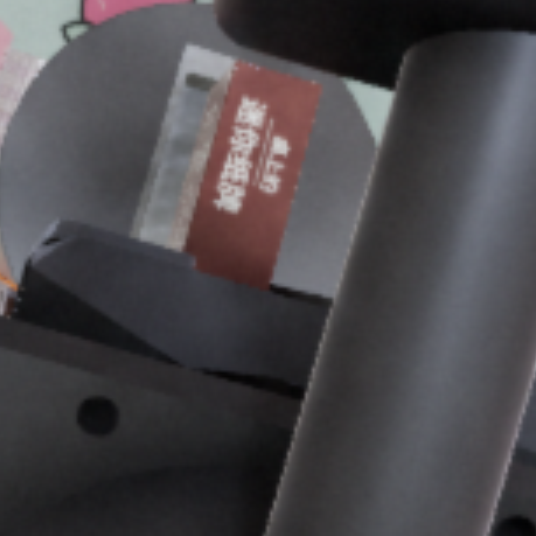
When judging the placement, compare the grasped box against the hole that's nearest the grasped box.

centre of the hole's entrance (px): [193, 191]
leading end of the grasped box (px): [214, 214]
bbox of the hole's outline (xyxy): [122, 71, 261, 316]
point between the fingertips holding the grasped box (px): [209, 298]
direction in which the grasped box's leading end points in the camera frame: [-0.07, 0.10, 0.99]
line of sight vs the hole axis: 8°
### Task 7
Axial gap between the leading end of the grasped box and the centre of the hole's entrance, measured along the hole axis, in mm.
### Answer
Unclear when looking along the axis: probably 6 to 31 mm. A side view would settle it.
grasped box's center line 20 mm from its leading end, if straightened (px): [228, 213]
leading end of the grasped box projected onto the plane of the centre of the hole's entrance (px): [200, 215]
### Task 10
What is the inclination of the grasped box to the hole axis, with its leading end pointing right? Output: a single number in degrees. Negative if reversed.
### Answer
2
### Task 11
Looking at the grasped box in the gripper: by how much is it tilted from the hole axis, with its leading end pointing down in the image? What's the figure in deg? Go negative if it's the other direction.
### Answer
-1
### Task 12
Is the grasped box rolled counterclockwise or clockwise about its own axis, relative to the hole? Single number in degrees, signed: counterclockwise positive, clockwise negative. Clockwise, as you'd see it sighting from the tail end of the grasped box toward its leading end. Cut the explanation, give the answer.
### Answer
1
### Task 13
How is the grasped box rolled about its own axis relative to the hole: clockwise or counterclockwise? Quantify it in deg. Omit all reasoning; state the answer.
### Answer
counterclockwise, 1°
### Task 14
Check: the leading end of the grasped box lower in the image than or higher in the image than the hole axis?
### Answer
lower
